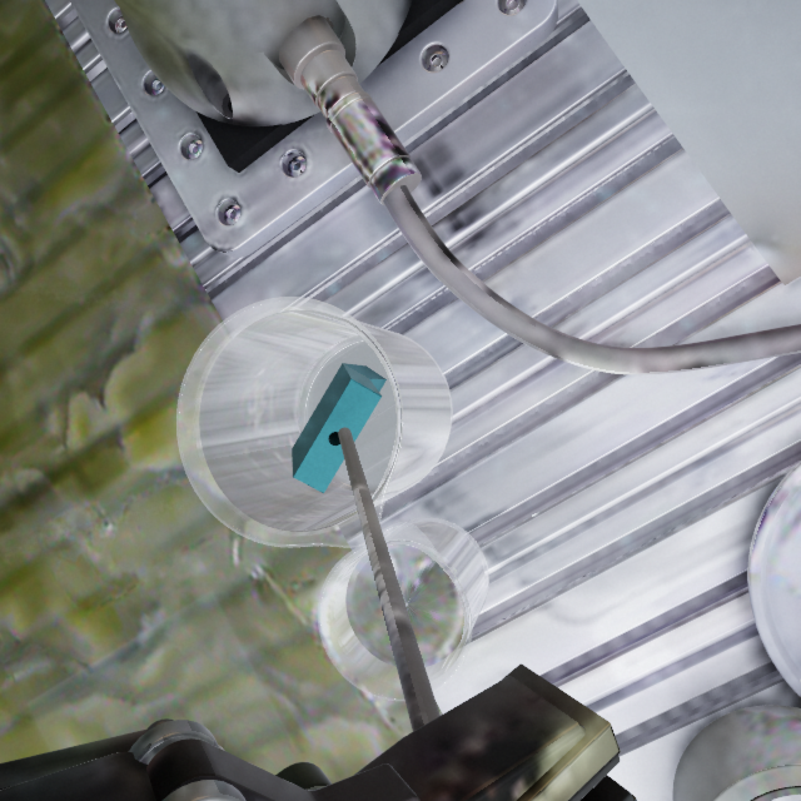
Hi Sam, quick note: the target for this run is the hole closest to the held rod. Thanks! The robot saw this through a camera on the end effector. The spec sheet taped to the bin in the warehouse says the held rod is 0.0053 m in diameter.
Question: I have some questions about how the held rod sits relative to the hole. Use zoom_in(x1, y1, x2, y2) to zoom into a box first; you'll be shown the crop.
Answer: zoom_in(270, 360, 400, 490)
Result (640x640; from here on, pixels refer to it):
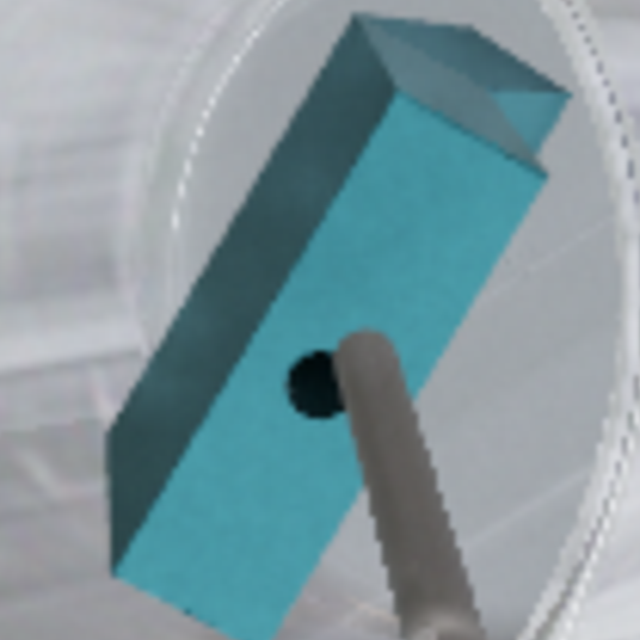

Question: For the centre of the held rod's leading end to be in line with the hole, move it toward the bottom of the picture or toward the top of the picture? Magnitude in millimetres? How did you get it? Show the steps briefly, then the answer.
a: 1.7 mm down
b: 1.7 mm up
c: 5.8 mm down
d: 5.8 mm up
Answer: Leading end at x=363, y=351, hole at x=321, y=385
Gap along the axis ≈ 12.2 mm
Pushed straight in, it lands at x=352, y=319
Its miss has a component of 64.4 px toward the top of the picture
Scale that way ≈ 11.1 px/mm
Offset = 64.4 / 11.1 = 5.8 mm
Answer: c

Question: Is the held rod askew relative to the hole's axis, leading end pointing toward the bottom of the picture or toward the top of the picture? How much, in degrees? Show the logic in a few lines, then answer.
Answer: Leading end at x=363, y=351
50 mm back along its center line: x=421, y=556
If it were straight, that would be at x=420, y=516
The difference has a component of 39.7 px toward the bottom of the picture
At about 13.73 px/mm, that's 39.7 / 13.73 = 2.9 mm
Its tail end leans asin(2.9 / 50) = 3° that way, so its leading end points toward the top of the picture
Answer: Up, 3°

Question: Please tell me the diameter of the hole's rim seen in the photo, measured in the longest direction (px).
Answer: 72 px

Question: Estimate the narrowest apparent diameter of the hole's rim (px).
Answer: 68 px

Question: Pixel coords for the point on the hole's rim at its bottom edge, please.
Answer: x=321, y=419

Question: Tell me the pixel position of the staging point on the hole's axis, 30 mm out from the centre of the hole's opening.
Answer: x=346, y=476

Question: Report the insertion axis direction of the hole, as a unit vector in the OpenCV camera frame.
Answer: [-0.16, -0.19, 0.97]

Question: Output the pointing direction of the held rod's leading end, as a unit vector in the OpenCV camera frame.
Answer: [-0.16, -0.24, 0.96]

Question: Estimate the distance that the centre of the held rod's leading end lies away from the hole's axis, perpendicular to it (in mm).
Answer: 6.5 mm
